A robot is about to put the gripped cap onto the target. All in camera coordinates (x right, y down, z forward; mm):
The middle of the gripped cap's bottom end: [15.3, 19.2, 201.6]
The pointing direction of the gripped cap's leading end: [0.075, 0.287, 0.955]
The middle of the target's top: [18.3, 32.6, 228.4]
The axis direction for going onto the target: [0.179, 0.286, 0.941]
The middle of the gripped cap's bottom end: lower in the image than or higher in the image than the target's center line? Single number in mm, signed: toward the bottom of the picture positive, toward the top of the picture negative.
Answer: -5.0
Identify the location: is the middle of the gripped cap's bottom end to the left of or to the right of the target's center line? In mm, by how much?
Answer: right, 2.3 mm
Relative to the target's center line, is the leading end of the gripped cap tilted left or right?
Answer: left
